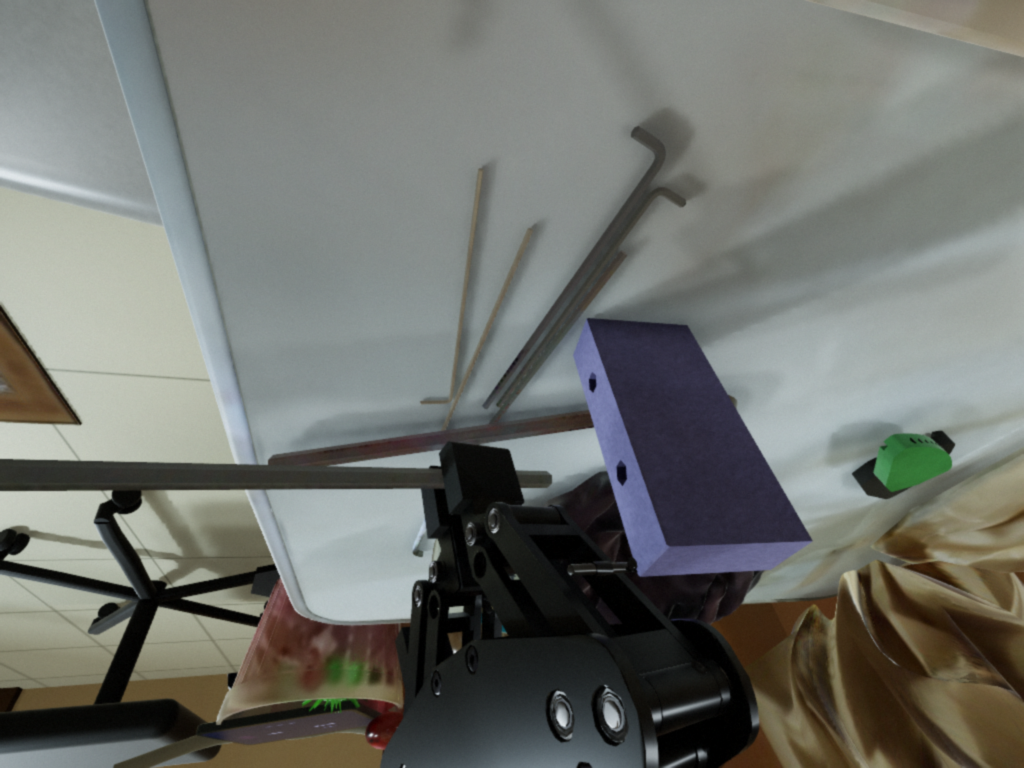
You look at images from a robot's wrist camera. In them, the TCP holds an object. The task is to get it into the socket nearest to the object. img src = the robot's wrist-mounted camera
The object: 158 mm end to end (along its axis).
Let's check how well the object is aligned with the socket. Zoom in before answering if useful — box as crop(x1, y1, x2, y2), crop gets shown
crop(490, 410, 640, 560)
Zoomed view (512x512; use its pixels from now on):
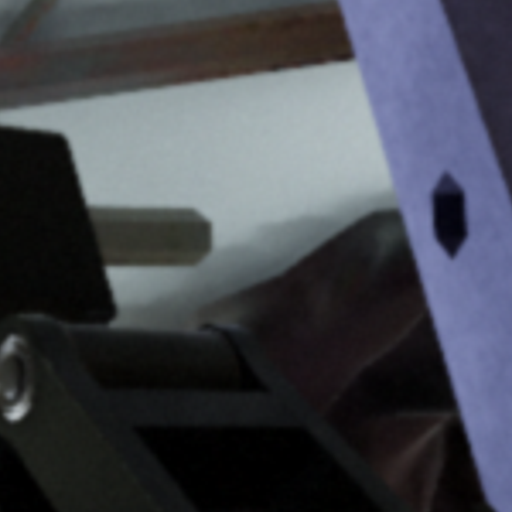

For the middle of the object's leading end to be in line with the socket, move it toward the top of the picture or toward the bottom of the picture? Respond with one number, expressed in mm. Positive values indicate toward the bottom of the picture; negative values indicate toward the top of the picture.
-2

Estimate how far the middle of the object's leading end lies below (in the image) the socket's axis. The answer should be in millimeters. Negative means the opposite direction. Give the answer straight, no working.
2

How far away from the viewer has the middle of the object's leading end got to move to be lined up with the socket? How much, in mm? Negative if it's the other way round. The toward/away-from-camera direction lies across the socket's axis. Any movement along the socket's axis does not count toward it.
0

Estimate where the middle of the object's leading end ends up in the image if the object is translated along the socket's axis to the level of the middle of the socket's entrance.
[451, 235]

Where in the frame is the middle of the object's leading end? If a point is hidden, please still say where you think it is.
[198, 237]

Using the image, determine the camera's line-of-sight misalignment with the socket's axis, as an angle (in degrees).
64.6°

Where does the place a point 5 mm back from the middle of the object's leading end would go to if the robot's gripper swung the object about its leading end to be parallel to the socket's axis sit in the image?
[145, 237]

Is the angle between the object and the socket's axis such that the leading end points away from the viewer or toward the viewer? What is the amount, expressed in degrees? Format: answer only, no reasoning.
away, 24.4°

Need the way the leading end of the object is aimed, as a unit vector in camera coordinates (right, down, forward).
[0.80, 0.13, 0.58]

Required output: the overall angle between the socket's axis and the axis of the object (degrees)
24.4°
